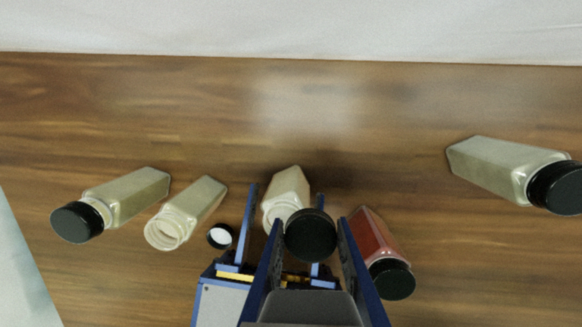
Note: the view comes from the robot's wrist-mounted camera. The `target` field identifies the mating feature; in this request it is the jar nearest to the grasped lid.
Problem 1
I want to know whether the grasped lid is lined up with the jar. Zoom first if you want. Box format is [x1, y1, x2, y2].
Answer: [210, 120, 400, 310]
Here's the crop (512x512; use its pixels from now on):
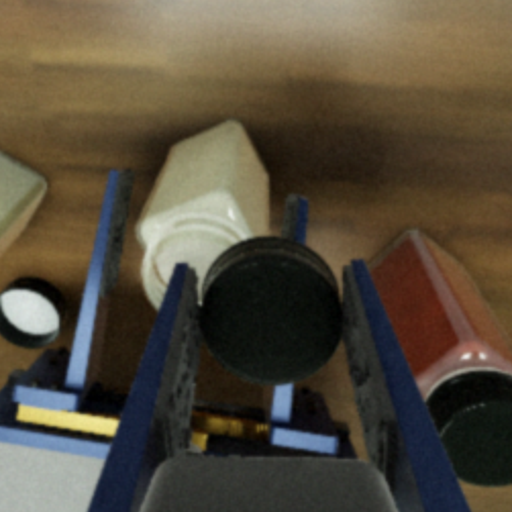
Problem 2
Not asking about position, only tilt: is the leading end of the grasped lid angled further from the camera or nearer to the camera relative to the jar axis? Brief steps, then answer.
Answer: Leading end at x=269, y=299
10 mm back along its center line: x=270, y=318
If it were straight, that would be at x=270, y=322
The difference has a component of 3.4 px nearer to the camera
At about 2.94 px/mm, that's 3.4 / 2.94 = 1.2 mm
Its back end leans asin(1.2 / 10) = 7° that way, so its leading end points further from the camera
So: further
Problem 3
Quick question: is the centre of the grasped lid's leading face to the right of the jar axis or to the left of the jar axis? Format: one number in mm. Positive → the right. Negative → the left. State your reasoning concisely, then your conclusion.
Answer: Leading end at x=269, y=299, jar at x=195, y=284
Gap along the axis ≈ 10.5 mm
Pushed straight on, it lands at x=269, y=278
Its miss has a component of 72.7 px to the right
Scale that way ≈ 3.1 px/mm
Offset = 72.7 / 3.1 = 23.5 mm
So: 23.5
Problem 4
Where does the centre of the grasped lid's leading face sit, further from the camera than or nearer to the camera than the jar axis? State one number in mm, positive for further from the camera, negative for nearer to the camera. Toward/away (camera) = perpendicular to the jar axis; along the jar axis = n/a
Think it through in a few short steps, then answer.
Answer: Leading end at x=269, y=299, jar at x=195, y=284
Gap along the axis ≈ 10.5 mm
Pushed straight on, it lands at x=269, y=278
Its miss has a component of 14.2 px nearer to the camera
Scale that way ≈ 2.63 px/mm
Offset = 14.2 / 2.63 = 5.4 mm
So: -5.4
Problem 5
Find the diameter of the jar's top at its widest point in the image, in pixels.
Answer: 109
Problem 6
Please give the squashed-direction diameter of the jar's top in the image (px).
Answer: 91
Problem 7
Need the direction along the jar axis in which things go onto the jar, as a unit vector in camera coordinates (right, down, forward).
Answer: [0.08, -0.31, 0.95]
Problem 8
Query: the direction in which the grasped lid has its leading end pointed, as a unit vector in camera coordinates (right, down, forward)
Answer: [0.08, -0.19, 0.98]
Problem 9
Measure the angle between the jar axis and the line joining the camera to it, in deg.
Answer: 37
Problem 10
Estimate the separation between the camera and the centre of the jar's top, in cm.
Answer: 17.4 cm
